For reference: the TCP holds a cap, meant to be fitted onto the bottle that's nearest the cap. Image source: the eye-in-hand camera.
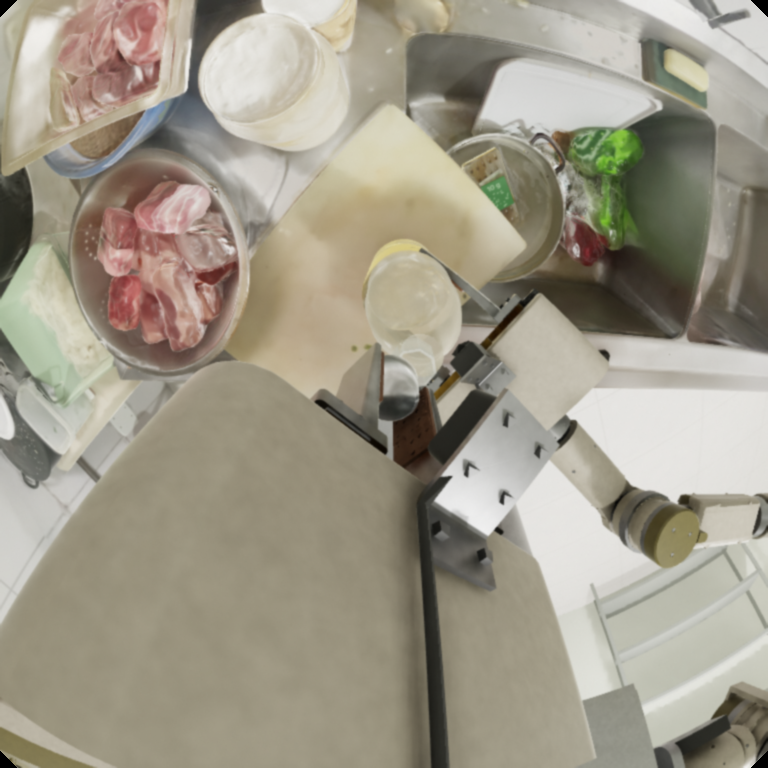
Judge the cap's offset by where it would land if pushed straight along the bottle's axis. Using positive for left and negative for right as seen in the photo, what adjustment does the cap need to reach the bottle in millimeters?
-14.0 mm
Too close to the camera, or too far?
Too far.
